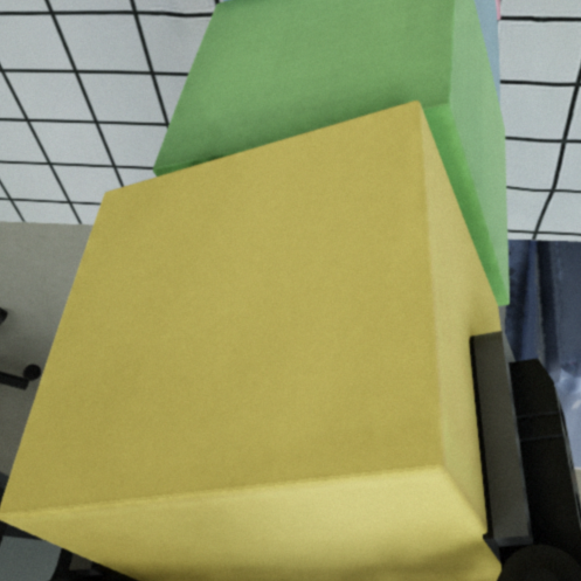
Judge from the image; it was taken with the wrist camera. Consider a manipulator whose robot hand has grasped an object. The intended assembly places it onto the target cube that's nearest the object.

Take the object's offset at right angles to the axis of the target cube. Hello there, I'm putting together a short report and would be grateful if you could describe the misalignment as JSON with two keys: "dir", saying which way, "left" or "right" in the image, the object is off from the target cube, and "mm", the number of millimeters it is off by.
{"dir": "left", "mm": 5.5}

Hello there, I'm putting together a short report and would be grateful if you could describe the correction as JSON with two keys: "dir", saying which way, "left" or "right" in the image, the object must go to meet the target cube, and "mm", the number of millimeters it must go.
{"dir": "right", "mm": 5.5}

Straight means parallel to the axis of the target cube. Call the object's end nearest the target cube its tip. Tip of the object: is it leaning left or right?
Left.

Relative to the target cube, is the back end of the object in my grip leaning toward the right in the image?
Yes

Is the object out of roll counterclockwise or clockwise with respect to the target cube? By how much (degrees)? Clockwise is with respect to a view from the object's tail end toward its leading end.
1 deg counterclockwise

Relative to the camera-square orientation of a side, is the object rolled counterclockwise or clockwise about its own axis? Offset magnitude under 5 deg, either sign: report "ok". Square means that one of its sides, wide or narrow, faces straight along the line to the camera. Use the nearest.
Counterclockwise

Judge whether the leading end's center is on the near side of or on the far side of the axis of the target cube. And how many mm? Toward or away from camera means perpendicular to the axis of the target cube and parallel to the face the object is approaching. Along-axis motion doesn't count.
5.2 mm to the near side

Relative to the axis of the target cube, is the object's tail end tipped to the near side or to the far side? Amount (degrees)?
1 deg to the near side
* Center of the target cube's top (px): x=341, y=244
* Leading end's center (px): x=317, y=252
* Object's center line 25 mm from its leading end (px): x=311, y=342
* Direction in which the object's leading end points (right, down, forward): [0.04, -0.79, 0.61]
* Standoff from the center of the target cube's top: 7.8 mm
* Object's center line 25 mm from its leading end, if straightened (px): x=301, y=342
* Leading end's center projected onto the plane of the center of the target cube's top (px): x=321, y=227
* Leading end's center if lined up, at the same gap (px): x=338, y=269
